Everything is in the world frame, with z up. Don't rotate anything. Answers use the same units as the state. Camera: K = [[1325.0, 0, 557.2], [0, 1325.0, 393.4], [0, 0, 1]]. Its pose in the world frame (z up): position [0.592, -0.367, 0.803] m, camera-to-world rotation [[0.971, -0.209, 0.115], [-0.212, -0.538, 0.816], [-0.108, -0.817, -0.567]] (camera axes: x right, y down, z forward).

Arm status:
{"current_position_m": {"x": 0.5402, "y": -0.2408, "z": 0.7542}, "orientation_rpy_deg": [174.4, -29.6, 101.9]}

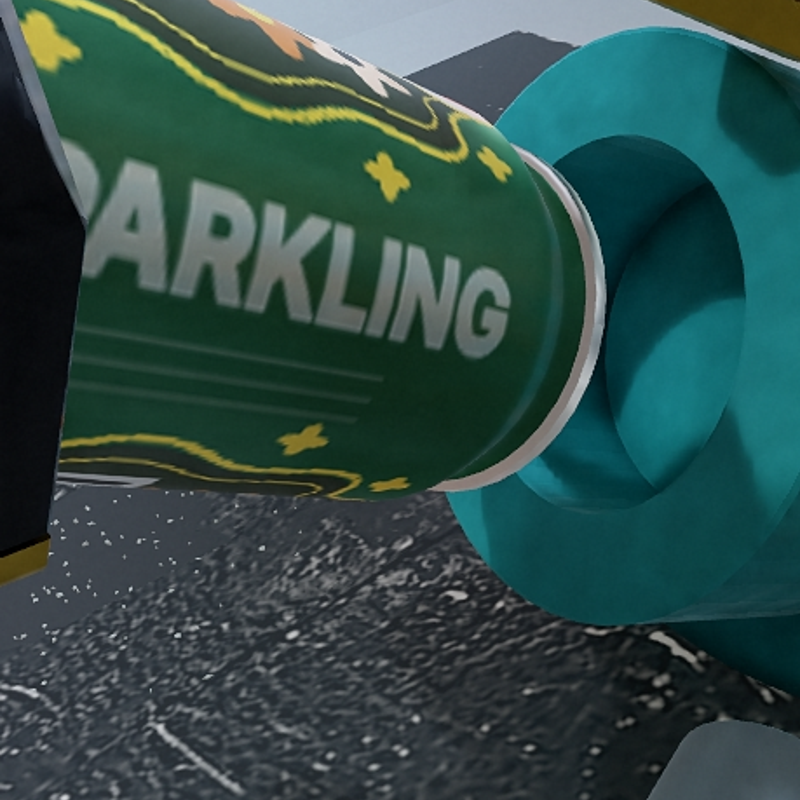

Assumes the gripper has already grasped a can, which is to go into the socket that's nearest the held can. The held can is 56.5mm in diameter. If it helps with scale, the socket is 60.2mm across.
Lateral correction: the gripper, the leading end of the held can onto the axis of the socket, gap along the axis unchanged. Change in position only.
{"x": 0.0031, "y": -0.0029, "z": 0.0026}
